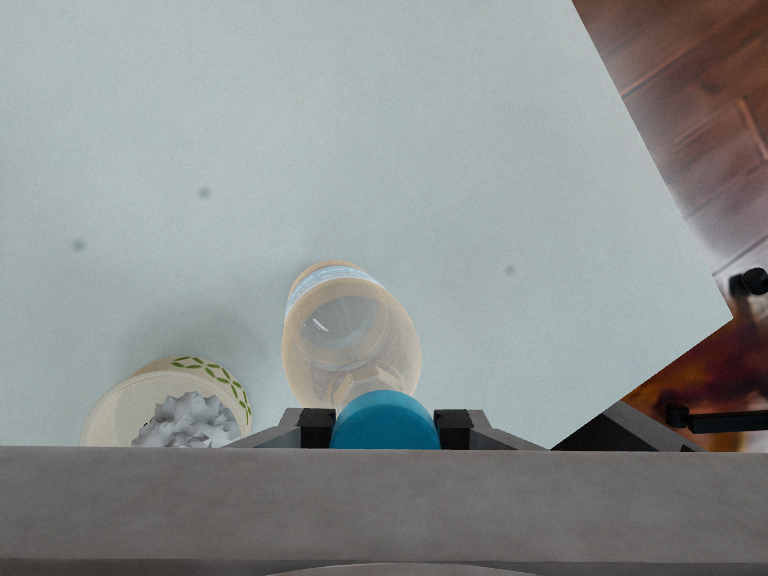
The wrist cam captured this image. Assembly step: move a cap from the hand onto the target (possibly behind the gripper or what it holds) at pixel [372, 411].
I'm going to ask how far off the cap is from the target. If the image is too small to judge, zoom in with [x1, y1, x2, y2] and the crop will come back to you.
[280, 340, 480, 540]
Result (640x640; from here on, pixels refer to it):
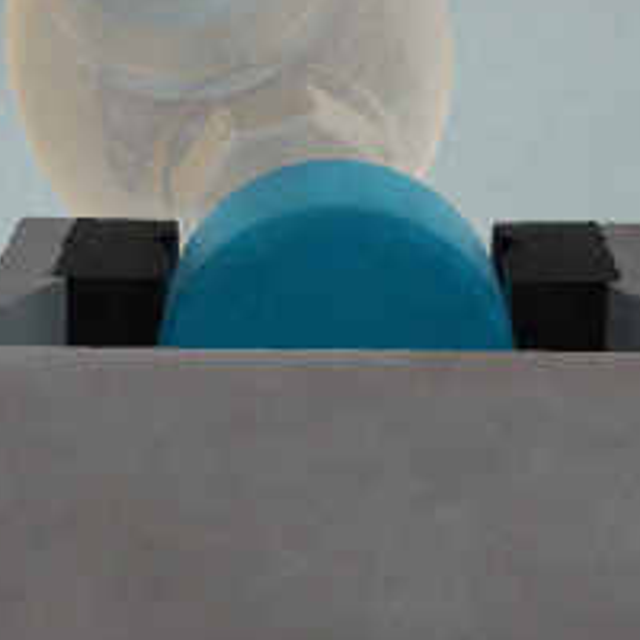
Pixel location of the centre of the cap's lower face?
(334, 316)
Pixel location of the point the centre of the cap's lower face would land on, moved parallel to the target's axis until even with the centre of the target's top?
(301, 227)
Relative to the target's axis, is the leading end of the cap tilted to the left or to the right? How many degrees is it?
7° right
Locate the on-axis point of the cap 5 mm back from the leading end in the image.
(334, 338)
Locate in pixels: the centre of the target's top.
(297, 228)
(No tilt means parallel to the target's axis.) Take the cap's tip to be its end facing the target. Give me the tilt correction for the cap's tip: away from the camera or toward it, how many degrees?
Toward the camera, 4°
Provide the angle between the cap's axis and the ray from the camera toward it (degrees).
23
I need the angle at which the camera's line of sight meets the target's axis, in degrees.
22
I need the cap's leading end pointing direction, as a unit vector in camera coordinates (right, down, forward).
[-0.01, -0.12, 0.99]
